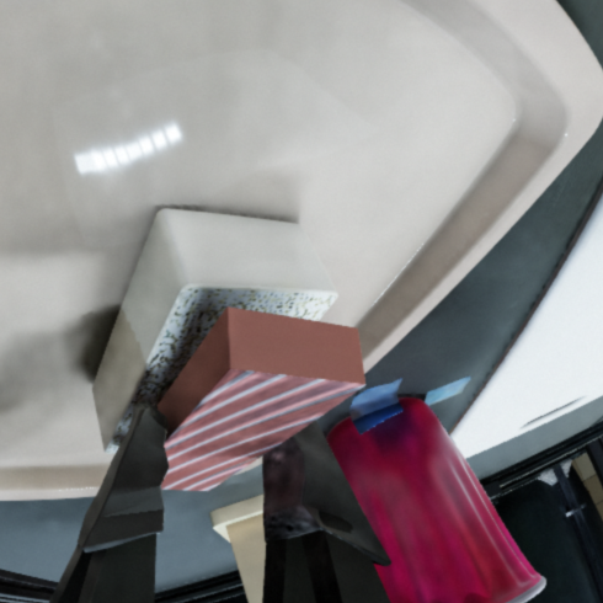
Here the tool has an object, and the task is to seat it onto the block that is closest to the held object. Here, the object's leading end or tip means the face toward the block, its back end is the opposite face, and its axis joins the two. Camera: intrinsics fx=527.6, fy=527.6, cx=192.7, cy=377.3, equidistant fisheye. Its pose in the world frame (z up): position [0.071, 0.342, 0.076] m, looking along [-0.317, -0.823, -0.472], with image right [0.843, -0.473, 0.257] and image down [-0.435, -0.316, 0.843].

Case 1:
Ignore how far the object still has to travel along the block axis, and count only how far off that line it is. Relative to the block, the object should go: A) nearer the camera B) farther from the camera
B
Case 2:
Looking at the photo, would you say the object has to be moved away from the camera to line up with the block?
Yes
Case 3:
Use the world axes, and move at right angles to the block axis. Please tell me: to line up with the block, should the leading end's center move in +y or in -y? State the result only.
-y
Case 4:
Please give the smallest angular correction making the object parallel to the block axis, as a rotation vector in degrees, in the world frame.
[2, 13, 0]
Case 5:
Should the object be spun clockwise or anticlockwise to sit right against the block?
clockwise
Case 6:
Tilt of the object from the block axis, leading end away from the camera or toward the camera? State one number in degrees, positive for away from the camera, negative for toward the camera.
-2
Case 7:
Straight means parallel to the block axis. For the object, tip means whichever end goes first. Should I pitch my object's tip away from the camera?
Yes.
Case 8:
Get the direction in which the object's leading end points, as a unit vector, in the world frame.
[0.23, -0.04, -0.97]
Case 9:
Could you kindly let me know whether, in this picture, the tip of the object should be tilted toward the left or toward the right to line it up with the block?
The tip should be tilted toward the left.
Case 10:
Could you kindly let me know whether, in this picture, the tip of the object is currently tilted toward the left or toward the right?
The tip is tilted toward the right.
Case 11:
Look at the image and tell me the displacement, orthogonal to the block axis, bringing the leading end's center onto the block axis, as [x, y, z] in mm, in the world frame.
[-3.4, -7.0, 0.0]
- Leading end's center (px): (213, 404)
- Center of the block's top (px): (205, 390)
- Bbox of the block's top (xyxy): [100, 287, 345, 458]
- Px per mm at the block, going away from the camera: 1.9
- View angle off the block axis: 64°
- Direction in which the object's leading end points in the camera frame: [-0.03, -0.91, 0.42]
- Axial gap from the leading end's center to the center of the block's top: 7.9 mm
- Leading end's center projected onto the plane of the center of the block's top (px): (204, 374)
